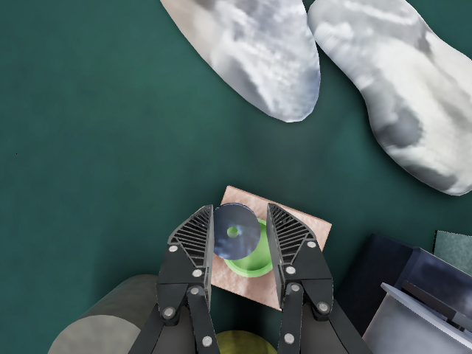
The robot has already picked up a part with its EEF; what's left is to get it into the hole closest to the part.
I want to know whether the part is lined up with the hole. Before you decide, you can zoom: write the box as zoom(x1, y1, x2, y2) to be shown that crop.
zoom(130, 140, 310, 320)
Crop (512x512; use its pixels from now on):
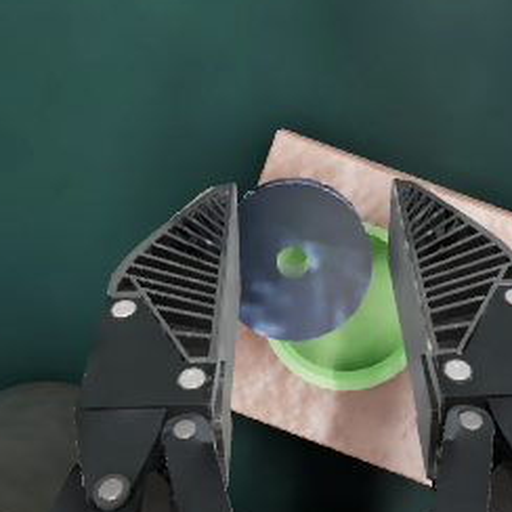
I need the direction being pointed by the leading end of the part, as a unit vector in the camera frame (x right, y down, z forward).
[0.02, -0.02, 1.00]
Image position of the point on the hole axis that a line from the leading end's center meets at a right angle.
(345, 316)
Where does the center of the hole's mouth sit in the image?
(345, 305)
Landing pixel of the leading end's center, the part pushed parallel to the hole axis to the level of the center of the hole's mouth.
(296, 243)
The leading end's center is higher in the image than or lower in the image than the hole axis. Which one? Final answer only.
Higher
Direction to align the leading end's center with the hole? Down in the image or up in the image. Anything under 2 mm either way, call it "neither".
Down
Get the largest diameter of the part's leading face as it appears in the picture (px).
149
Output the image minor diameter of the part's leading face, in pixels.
147
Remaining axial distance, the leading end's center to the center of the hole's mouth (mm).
Can't tell exactly when looking along the axis: roughly 0 to 17 mm. A side view would settle it.
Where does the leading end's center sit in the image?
(294, 250)
